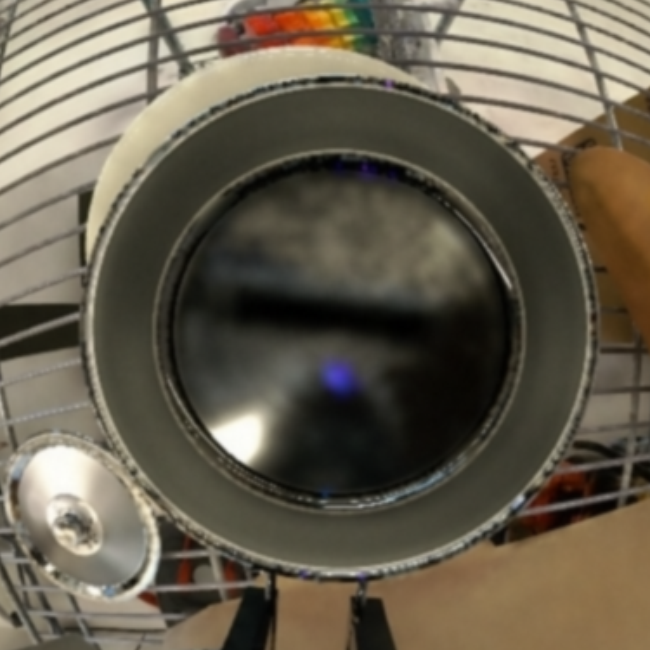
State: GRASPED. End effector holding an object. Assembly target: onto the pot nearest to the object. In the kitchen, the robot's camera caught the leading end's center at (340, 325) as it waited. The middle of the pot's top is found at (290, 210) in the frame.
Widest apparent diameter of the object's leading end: 355 px
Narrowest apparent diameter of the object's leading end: 344 px
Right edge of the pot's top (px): (500, 225)
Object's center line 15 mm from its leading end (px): (341, 316)
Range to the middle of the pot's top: 10.7 cm
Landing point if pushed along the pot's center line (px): (338, 325)
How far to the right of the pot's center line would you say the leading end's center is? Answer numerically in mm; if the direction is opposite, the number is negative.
12
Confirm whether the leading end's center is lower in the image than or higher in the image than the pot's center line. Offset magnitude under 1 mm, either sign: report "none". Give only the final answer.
Lower
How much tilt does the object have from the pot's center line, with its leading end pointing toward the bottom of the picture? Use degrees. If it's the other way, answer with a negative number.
6
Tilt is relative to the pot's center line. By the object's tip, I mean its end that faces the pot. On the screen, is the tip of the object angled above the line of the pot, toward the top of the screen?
No
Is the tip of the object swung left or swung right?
It's swung right.
